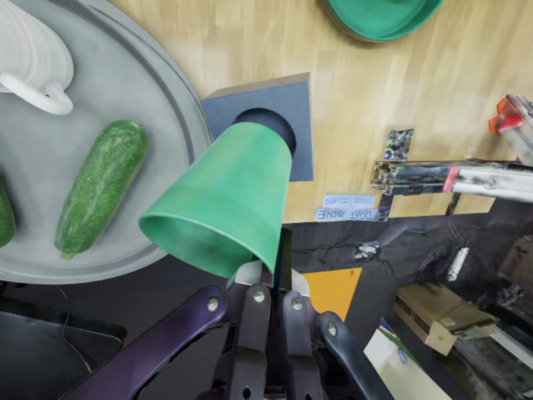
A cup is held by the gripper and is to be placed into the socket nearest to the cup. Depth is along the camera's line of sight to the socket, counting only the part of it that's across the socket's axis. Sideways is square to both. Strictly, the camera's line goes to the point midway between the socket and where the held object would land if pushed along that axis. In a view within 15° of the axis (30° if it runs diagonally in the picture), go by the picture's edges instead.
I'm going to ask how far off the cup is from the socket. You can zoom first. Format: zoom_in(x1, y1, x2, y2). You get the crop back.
zoom_in(120, 50, 360, 290)
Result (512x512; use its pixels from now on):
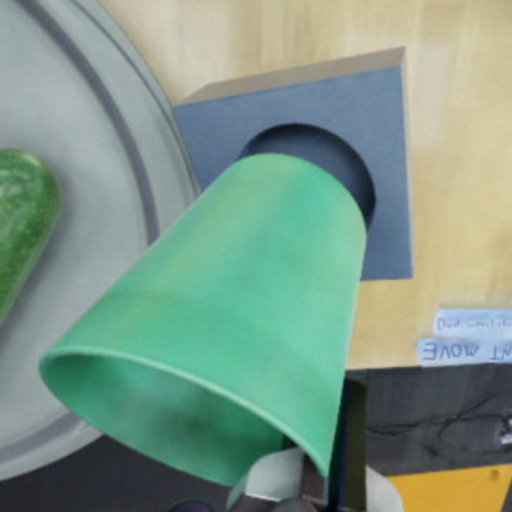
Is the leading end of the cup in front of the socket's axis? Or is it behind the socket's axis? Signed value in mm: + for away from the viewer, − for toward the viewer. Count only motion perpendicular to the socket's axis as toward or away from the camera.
-5
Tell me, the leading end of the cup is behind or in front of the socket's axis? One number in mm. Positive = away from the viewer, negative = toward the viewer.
-5
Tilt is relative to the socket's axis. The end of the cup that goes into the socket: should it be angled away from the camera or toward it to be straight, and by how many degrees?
Away from the camera, 12°
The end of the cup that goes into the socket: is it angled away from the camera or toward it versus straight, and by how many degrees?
Toward the camera, 12°
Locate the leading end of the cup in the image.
(289, 224)
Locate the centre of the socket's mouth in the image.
(301, 201)
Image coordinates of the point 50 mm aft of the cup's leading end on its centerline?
(236, 331)
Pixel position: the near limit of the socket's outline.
(335, 134)
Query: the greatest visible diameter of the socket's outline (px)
150 px
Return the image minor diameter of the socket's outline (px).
133 px
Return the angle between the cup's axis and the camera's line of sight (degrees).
44°
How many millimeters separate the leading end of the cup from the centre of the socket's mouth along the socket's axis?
28 mm
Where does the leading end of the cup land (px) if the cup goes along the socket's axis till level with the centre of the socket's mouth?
(306, 191)
